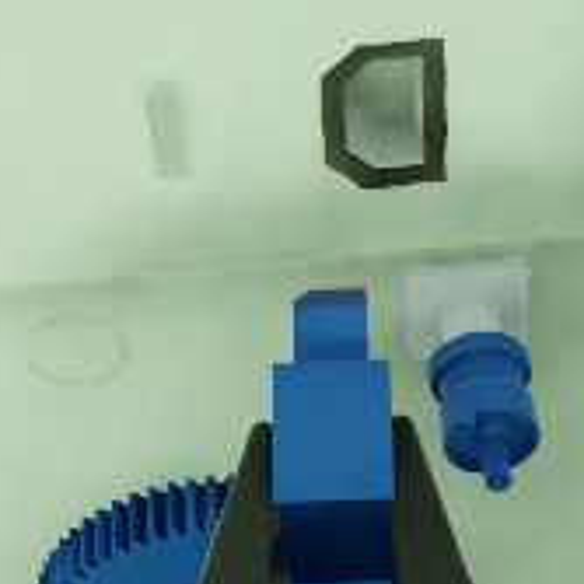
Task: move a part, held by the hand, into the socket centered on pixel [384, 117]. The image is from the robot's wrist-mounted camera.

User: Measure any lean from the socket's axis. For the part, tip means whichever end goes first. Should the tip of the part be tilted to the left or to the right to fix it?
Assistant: The tip should be tilted to the left.
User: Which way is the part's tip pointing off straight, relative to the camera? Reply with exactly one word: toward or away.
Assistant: toward
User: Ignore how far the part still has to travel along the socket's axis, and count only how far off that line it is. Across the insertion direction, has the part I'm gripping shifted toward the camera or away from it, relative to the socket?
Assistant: It has shifted toward the camera.
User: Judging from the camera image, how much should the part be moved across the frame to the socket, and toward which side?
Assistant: 10 mm toward the right
